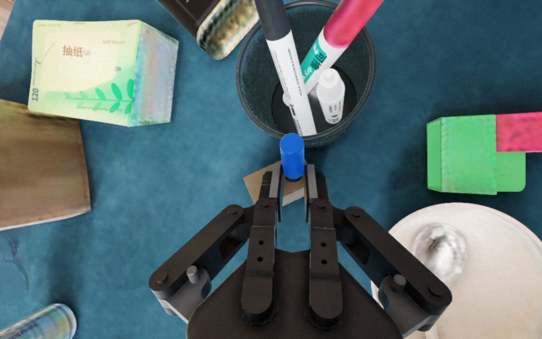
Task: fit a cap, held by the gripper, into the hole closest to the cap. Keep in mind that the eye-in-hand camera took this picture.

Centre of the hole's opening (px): (293, 172)
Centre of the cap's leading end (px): (293, 168)
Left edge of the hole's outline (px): (283, 173)
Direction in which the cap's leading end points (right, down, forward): [0.11, 0.37, 0.92]
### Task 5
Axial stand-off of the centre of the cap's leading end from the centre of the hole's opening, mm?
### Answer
Unclear at this size: about 24 to 47 mm. A closer look would help.
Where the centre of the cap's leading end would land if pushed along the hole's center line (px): (294, 178)
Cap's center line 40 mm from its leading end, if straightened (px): (292, 148)
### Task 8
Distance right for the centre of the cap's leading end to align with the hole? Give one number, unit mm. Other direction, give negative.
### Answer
-0.6
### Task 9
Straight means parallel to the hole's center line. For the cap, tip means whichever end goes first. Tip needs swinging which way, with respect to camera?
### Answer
Away from the camera.
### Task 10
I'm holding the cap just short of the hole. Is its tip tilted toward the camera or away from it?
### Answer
Toward the camera.
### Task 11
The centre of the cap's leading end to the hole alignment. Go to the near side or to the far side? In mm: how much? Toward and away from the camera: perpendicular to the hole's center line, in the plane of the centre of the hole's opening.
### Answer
Far side, 5.5 mm
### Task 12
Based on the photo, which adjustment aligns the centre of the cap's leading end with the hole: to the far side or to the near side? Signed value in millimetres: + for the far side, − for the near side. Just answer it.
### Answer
5.5
